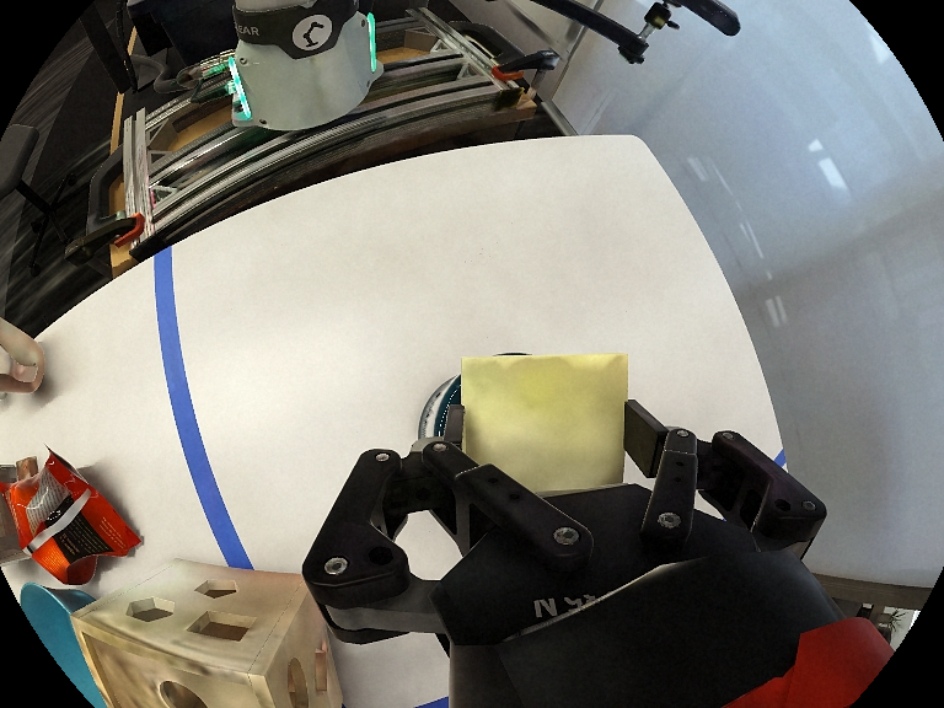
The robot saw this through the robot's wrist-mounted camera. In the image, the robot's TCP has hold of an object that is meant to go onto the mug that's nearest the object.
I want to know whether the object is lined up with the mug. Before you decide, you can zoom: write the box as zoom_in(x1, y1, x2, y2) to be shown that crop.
zoom_in(350, 250, 700, 600)
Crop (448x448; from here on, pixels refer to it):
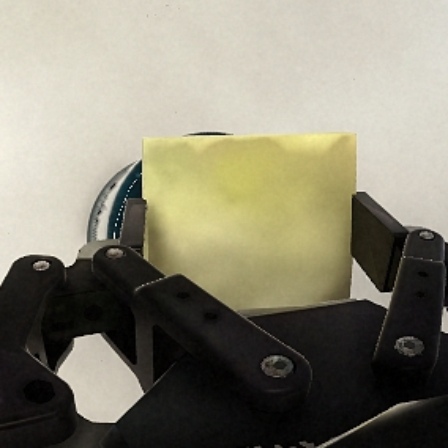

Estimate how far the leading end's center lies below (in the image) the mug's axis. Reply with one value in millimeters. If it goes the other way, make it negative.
-0.2

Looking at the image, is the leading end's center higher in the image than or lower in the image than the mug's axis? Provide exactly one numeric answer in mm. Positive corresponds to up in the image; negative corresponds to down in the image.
+0.2

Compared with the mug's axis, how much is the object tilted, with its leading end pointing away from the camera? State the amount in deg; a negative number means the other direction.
+13

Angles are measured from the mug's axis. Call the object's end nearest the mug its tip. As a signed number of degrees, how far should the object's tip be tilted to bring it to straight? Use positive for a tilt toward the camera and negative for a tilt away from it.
+13°

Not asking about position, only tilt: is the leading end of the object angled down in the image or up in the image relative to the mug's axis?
Up

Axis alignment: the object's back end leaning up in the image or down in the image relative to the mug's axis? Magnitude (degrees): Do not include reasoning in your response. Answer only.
Down, 12°

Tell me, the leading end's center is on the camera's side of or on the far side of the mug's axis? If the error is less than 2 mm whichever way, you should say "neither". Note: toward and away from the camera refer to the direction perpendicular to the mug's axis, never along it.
neither

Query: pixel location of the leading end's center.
(246, 238)

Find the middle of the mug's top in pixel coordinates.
(219, 238)

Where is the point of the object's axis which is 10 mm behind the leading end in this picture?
(250, 244)

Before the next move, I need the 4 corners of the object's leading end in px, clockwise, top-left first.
(142, 133), (344, 132), (335, 328), (143, 336)

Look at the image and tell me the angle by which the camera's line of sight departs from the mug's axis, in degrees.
20°

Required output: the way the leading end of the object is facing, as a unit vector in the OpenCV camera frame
[0.03, 0.02, 1.00]

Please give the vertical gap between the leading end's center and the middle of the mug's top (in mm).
28.6 mm

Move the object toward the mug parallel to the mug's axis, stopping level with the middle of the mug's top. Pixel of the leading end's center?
(220, 238)

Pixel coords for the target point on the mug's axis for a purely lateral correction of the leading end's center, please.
(245, 239)
